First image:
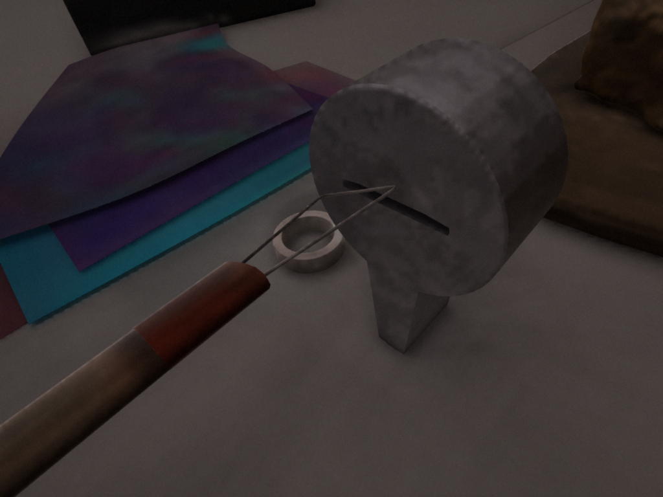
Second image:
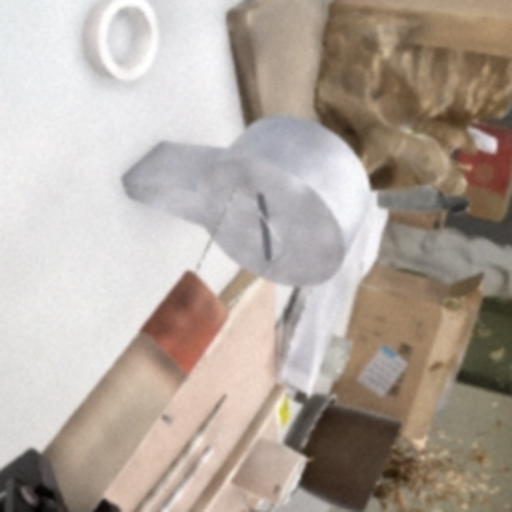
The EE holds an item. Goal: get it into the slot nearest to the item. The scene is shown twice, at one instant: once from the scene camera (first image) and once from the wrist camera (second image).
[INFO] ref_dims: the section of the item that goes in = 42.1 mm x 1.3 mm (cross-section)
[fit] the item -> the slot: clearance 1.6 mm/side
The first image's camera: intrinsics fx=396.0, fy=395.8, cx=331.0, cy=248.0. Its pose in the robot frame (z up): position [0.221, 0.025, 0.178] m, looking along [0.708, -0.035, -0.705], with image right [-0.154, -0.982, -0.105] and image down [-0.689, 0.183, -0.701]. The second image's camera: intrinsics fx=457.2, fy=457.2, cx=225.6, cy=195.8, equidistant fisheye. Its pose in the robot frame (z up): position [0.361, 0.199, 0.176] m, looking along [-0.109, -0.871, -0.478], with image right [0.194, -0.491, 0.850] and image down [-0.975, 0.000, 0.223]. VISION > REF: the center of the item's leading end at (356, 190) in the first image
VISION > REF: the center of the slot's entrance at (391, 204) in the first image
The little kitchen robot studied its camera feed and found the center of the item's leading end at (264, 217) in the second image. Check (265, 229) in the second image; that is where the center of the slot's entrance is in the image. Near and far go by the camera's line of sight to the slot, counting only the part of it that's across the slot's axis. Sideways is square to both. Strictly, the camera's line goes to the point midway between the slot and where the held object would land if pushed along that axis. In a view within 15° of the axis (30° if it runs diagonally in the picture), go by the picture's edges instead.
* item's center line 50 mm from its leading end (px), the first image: (246, 276)
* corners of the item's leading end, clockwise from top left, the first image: (322, 194), (398, 184), (399, 186), (323, 196)
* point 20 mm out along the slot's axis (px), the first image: (353, 236)
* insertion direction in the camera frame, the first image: [0.68, -0.57, 0.46]
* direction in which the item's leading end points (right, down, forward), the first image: [0.67, -0.57, 0.47]
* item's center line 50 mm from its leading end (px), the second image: (207, 296)
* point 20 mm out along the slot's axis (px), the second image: (245, 257)
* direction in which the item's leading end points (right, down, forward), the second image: [0.50, -0.61, 0.62]
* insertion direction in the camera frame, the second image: [0.51, -0.60, 0.62]
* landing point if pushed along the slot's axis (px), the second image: (267, 212)
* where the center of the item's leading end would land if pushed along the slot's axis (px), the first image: (363, 185)

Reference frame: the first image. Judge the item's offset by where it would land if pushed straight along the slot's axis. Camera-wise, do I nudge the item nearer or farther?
nearer

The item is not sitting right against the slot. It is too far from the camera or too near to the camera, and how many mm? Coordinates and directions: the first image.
Too far from the camera, by 5.8 mm.

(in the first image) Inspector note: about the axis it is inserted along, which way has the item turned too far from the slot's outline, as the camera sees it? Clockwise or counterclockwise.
counterclockwise

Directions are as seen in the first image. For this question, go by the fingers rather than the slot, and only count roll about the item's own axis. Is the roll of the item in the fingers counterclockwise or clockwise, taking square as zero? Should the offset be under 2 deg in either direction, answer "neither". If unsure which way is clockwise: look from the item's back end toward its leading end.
counterclockwise
